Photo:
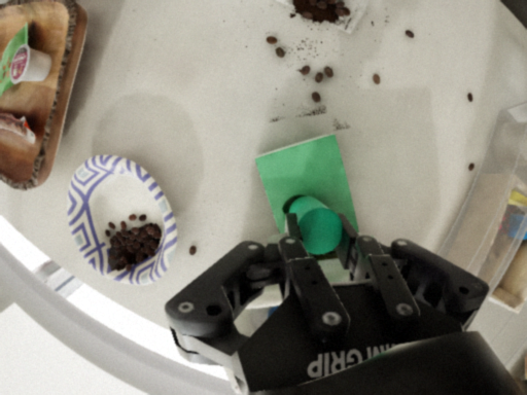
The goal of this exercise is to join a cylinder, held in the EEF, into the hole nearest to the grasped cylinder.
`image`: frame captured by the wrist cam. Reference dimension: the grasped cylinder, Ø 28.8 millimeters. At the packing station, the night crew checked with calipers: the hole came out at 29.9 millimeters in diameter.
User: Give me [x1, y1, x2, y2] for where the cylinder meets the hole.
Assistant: [260, 170, 370, 280]
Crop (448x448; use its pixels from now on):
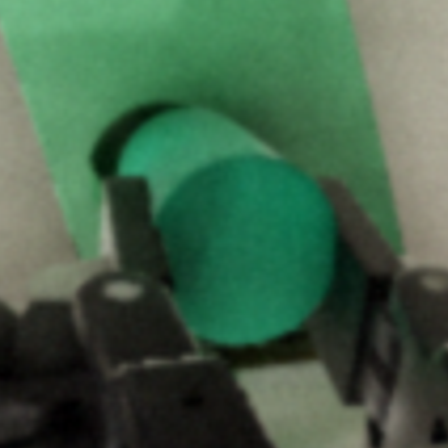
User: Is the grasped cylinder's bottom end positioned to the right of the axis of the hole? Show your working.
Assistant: Leading end at (188, 177), hole at (161, 172)
Gap along the axis ≈ 3.9 mm
Pushed straight in, it lands at (186, 172)
Its miss has a component of 23.7 px to the right
Scale that way ≈ 4.87 px/mm
Offset = 23.7 / 4.87 = 4.9 mm
Answer: yes
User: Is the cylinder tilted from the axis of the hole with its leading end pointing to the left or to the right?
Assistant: left
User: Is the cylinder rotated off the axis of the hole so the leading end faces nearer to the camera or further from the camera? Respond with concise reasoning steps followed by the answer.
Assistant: Leading end at (188, 177)
50 mm back along its center line: (233, 236)
If it were straight, that would be at (222, 272)
The difference has a component of 29.7 px nearer to the camera
At about 5.87 px/mm, that's 29.7 / 5.87 = 5.1 mm
Its tail end leans asin(5.1 / 50) = 6° that way, so its leading end points further from the camera
Answer: further
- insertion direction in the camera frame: [0.06, -0.24, 0.97]
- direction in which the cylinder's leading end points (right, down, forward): [0.03, -0.12, 0.99]
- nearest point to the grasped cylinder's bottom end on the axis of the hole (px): (163, 178)
